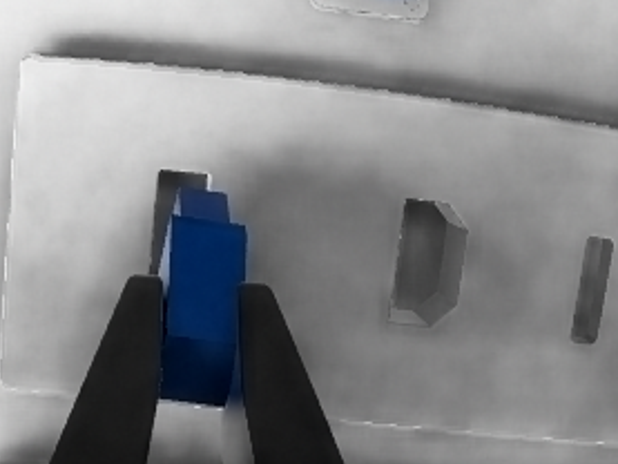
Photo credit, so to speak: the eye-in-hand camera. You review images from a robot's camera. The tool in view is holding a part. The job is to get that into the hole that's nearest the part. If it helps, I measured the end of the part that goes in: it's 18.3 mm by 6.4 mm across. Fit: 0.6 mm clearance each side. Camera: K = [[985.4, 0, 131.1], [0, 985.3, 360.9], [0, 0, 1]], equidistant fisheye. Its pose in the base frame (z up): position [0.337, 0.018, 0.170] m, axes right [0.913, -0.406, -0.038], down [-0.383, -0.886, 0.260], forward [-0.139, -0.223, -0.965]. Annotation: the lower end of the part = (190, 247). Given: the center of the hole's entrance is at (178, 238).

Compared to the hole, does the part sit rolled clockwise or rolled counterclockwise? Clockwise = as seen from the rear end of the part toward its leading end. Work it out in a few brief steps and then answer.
Across its leading end, its midline runs from (166, 243) to (213, 250)
Matched to the hole, that would run from (166, 245) to (213, 249)
So it's rolled about 4° clockwise
Final answer: Clockwise

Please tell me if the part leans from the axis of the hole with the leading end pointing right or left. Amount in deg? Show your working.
Leading end at (190, 247)
20 mm back along its center line: (194, 338)
If it were straight, that would be at (193, 272)
The difference has a component of 2.7 px right
At about 8.48 px/mm, that's 2.7 / 8.48 = 0.3 mm
Its rear end leans asin(0.3 / 20) = 1° that way, so its leading end points left
Final answer: Left, 1°

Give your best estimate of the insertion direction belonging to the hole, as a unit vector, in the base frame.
[0.00, 0.00, -1.00]

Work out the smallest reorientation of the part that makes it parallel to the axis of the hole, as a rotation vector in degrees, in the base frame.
[-23, 9, 0]

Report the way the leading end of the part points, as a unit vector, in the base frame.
[0.16, 0.39, -0.91]

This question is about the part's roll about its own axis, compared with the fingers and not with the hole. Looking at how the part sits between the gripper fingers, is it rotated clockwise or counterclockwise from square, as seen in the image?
Clockwise

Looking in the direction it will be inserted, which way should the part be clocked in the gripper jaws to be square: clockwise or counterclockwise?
Counterclockwise

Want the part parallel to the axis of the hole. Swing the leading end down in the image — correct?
Yes

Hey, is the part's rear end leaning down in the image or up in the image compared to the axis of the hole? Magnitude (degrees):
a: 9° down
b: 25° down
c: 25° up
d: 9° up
b

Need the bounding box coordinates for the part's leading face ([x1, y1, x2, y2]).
[155, 186, 227, 303]

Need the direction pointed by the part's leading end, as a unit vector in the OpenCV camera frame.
[0.02, -0.64, 0.77]

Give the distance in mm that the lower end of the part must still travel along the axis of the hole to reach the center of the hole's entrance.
Unclear from nearly end-on: about 0 to 12 mm. A side view would settle it.

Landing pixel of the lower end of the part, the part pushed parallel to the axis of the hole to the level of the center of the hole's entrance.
(189, 239)
